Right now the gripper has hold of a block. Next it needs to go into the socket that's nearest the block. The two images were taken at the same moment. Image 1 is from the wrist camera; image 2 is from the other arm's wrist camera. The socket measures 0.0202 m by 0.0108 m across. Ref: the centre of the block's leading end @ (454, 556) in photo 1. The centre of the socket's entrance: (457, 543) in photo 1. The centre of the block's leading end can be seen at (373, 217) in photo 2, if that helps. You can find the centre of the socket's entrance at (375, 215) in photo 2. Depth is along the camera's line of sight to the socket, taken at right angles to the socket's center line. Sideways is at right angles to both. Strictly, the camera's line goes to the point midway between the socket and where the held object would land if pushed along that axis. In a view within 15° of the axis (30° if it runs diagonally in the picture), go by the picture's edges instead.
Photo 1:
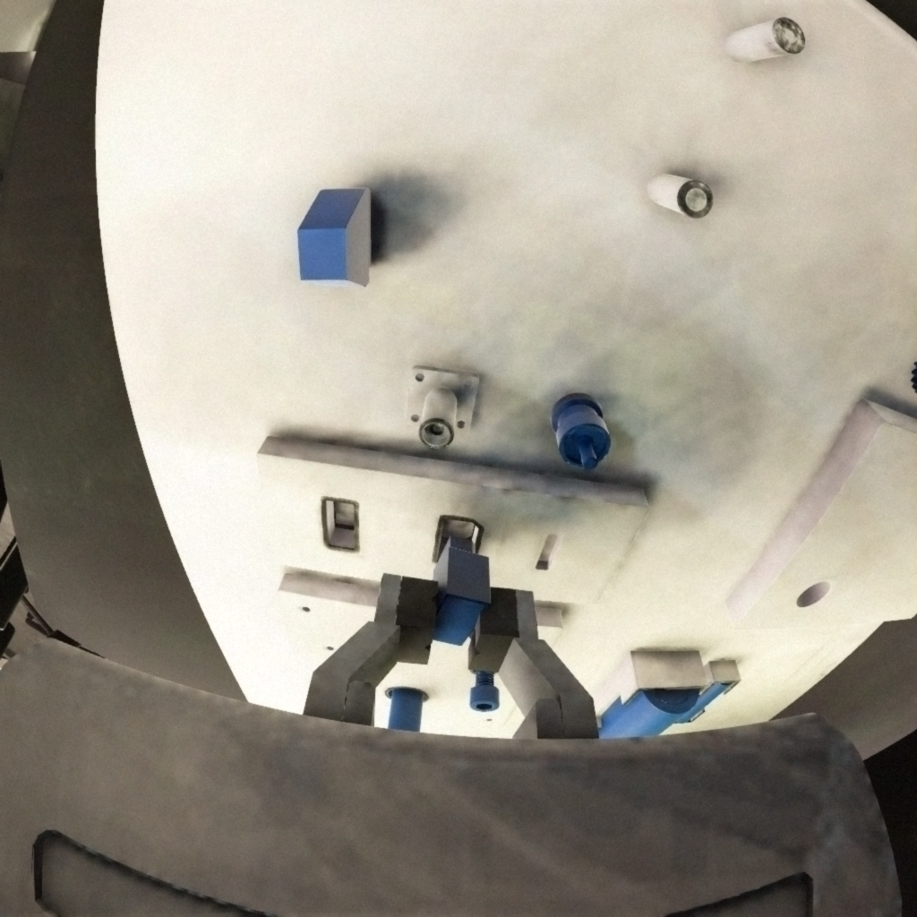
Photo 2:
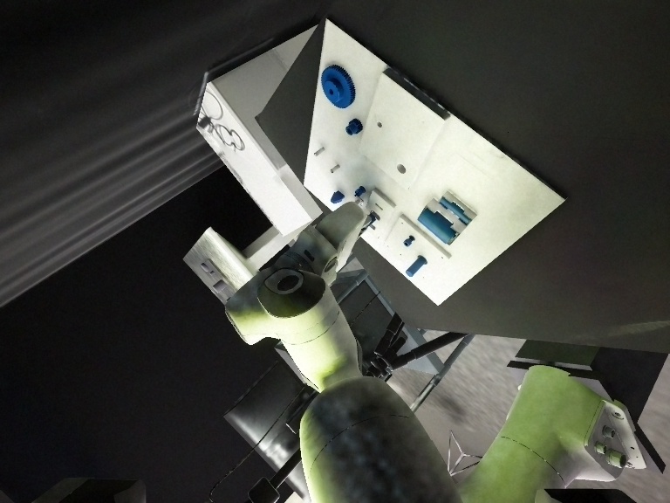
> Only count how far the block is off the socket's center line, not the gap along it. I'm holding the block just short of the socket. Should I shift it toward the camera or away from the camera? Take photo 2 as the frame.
I should shift it toward the camera.
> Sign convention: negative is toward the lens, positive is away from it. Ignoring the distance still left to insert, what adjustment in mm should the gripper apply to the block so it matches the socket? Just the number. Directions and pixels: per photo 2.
-1
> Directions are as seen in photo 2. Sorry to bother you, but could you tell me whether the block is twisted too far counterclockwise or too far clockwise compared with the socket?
Clockwise
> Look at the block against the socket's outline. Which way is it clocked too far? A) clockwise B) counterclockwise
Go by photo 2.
A
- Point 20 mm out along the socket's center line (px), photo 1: (454, 595)
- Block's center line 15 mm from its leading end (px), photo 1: (453, 595)
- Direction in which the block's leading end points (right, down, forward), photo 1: [0.02, -0.56, 0.83]
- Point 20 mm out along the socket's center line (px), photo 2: (368, 221)
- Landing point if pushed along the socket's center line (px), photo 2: (375, 215)
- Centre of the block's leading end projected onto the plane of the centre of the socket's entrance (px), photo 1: (455, 542)
